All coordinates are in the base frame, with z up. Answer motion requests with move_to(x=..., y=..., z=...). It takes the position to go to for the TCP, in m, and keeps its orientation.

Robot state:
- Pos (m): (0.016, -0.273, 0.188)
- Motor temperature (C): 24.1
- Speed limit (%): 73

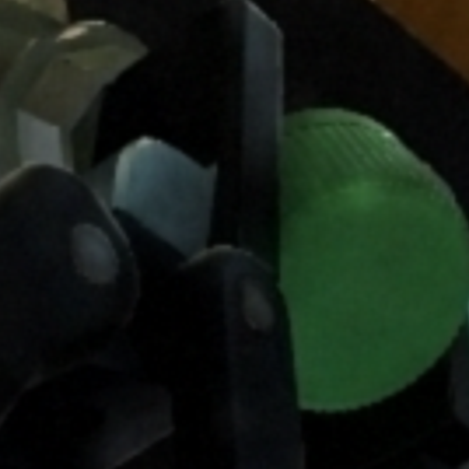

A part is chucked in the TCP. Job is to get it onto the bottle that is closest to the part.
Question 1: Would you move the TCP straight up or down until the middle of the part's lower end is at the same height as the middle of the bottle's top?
move_to(x=0.016, y=-0.273, z=0.151)
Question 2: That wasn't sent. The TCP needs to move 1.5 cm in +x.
move_to(x=0.031, y=-0.273, z=0.188)
